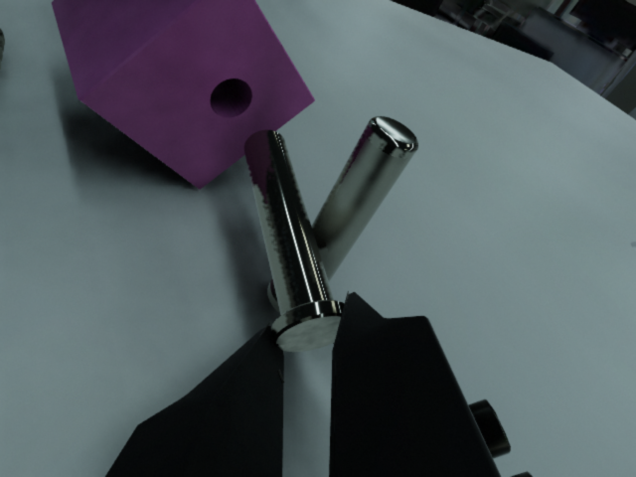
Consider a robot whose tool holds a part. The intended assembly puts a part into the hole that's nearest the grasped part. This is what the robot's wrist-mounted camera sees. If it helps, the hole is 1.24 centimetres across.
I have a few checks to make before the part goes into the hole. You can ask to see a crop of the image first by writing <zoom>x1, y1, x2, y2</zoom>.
<zoom>130, 40, 410, 320</zoom>
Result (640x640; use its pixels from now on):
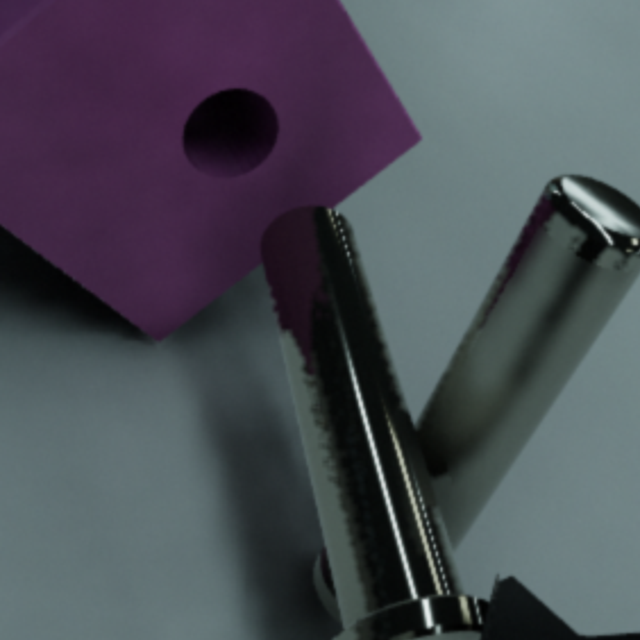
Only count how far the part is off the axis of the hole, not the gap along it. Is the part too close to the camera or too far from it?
Too far
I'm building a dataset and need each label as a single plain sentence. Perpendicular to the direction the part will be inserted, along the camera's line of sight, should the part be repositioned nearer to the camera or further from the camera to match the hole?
It should be repositioned nearer to the camera.
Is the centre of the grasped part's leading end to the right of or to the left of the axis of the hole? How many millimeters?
1.0 mm right
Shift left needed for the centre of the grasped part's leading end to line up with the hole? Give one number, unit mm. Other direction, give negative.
1.0
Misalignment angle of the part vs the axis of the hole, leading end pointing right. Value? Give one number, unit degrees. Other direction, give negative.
12
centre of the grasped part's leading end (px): [306, 238]
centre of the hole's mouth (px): [231, 135]
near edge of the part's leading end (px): [286, 205]
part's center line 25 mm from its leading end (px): [346, 391]
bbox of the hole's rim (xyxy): [182, 88, 278, 178]
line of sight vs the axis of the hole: 37 deg
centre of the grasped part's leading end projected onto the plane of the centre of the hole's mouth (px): [265, 173]
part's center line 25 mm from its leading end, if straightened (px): [394, 376]
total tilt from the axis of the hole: 13 deg
